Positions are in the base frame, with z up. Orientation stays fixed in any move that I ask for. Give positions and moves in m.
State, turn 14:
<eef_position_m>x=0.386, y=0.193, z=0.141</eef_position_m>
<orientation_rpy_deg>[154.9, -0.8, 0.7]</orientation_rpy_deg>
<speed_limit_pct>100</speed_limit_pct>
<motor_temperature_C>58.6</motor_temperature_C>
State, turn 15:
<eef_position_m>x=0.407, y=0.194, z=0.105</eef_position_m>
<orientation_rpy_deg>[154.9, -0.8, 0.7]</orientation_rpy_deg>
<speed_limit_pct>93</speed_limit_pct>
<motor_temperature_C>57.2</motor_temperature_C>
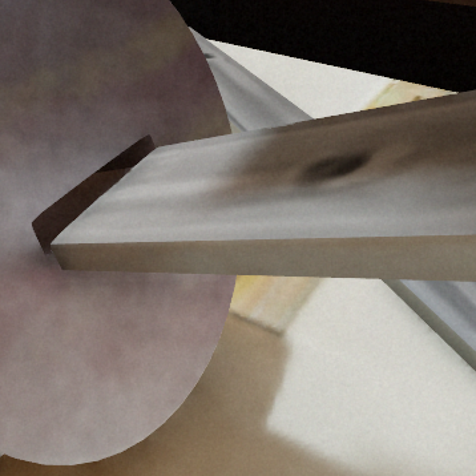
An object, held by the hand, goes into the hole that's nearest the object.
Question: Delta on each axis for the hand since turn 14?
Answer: x=0.021, y=0.001, z=-0.036
